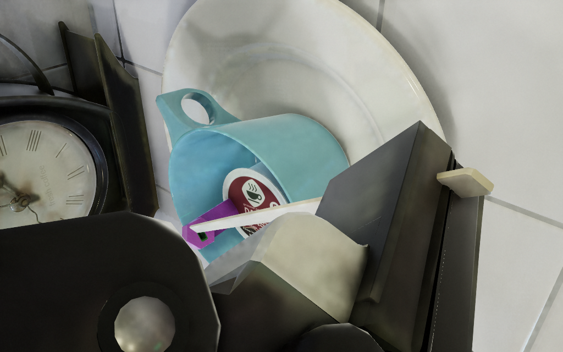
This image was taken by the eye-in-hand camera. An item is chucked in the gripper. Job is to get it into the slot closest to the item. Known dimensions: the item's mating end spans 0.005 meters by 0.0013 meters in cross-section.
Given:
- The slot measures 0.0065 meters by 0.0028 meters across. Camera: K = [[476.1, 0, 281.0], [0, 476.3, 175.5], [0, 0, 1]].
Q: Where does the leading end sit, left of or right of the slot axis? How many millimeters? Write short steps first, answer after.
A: Leading end at (194, 229), slot at (201, 233)
Gap along the axis ≈ 2.6 mm
Pushed straight in, it lands at (193, 229)
Its miss has a component of 8.2 px left
Scale that way ≈ 2.09 px/mm
Offset = 8.2 / 2.09 = 3.9 mm
So: left, 3.9 mm

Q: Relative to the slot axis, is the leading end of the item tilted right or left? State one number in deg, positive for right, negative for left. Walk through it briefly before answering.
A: Leading end at (194, 229)
50 mm back along its center line: (221, 224)
If it were straight, that would be at (217, 222)
The difference has a component of 4.5 px right
At about 2.63 px/mm, that's 4.5 / 2.63 = 1.7 mm
Its tail end leans asin(1.7 / 50) = 2° that way, so its leading end points left
So: -2

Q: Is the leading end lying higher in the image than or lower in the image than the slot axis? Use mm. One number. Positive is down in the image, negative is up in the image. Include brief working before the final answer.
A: Leading end at (194, 229), slot at (201, 233)
Gap along the axis ≈ 2.6 mm
Pushed straight in, it lands at (193, 229)
Its miss has a component of 3.5 px up in the image
Scale that way ≈ 2.11 px/mm
Offset = 3.5 / 2.11 = 1.7 mm
So: -1.7

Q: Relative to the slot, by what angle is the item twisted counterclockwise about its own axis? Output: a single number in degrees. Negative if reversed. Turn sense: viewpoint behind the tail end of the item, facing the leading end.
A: 27

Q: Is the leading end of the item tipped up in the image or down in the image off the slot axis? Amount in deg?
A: up, 1°
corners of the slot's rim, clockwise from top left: (195, 228), (200, 225), (207, 237), (201, 240)
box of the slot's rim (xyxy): [195, 225, 207, 240]
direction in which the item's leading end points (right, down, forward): [-0.38, 0.14, 0.92]
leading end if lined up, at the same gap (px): (202, 232)
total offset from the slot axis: 4.2 mm
